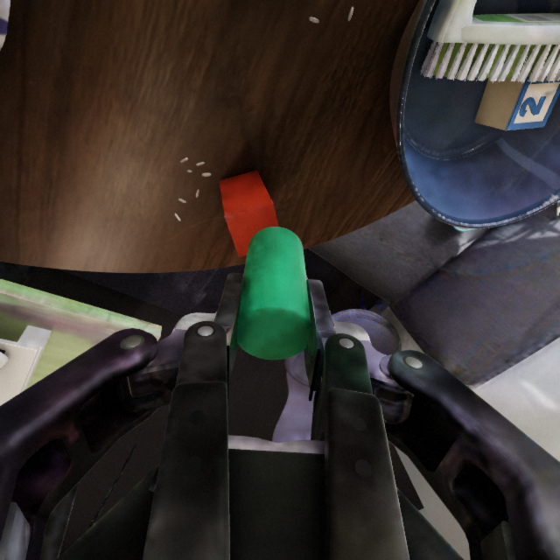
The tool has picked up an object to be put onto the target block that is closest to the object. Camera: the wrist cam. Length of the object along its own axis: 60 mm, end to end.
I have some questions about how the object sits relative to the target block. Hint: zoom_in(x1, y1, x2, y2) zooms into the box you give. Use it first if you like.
zoom_in(170, 130, 380, 340)
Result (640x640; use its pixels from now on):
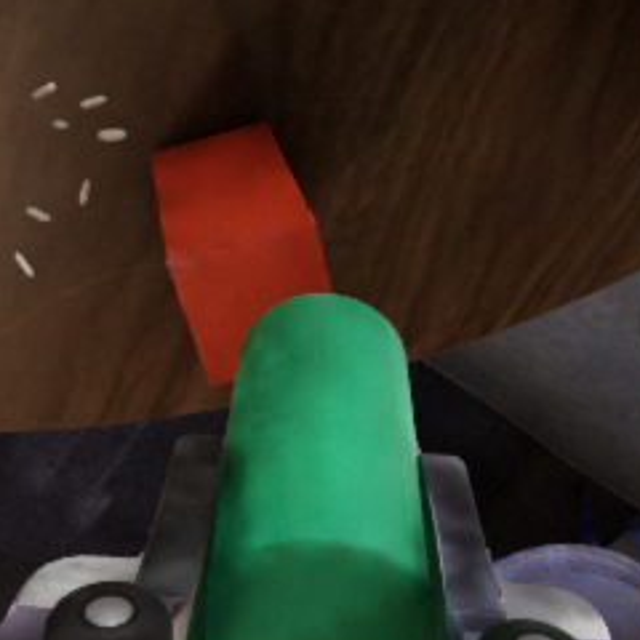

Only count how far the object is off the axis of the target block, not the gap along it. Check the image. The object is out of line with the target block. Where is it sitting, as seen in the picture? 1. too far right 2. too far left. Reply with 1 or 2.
1

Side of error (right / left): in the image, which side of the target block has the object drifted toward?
Right

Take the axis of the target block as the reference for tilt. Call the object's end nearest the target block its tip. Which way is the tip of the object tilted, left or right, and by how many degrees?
Right, 11 degrees

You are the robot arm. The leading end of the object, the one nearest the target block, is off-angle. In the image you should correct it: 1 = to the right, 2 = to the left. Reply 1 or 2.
2

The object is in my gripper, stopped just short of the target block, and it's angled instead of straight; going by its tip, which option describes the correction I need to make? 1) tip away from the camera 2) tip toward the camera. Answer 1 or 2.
2

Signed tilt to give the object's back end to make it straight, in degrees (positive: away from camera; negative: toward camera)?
+4°

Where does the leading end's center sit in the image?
(322, 365)

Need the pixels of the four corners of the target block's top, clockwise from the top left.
(166, 264), (316, 221), (345, 350), (210, 389)

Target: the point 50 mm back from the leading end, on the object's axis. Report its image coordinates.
(317, 565)

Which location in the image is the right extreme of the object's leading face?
(404, 346)

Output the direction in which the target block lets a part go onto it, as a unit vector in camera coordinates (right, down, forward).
[-0.21, -0.60, 0.78]

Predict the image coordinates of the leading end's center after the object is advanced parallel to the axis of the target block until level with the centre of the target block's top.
(297, 298)

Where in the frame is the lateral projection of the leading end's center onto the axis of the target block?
(281, 378)
